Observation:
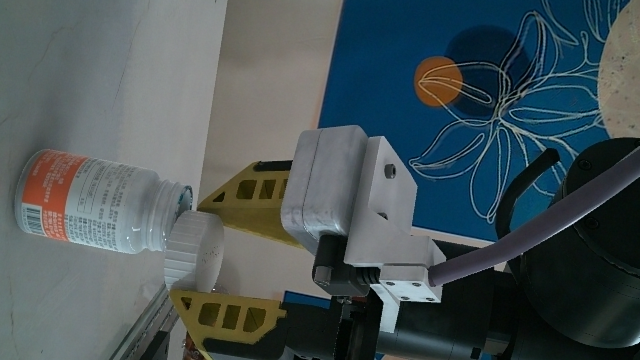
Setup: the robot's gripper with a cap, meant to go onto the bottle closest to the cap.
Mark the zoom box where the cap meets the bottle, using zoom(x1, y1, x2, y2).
zoom(0, 120, 240, 360)
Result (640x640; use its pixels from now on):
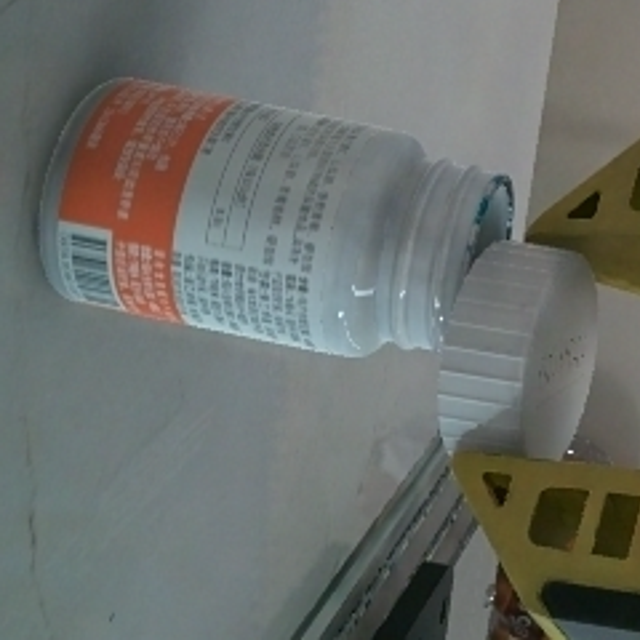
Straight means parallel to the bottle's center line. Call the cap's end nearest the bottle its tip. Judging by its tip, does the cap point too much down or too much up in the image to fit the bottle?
down
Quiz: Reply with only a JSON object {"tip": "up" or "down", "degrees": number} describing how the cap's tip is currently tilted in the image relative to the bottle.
{"tip": "down", "degrees": 2}
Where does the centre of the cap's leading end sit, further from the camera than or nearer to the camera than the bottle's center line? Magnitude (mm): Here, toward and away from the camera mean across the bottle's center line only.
Unclear from this view: probably between 15.0 mm nearer and 4.0 mm nearer. I'd look again from closer, or from another side.
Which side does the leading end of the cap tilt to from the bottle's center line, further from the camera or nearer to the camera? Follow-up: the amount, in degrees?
9° further
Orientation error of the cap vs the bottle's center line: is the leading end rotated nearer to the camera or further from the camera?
Further
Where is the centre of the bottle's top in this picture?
(488, 265)
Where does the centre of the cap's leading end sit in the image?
(484, 352)
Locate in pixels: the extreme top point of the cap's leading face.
(505, 239)
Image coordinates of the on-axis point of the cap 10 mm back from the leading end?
(535, 360)
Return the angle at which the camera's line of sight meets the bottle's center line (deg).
79
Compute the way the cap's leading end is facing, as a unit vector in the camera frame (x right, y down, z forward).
[-0.98, -0.14, 0.16]
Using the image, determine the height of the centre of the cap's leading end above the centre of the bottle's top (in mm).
4.1
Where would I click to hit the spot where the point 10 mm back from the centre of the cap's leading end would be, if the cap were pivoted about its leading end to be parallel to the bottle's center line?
(537, 362)
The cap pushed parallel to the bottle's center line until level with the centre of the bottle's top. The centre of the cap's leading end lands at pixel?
(462, 347)
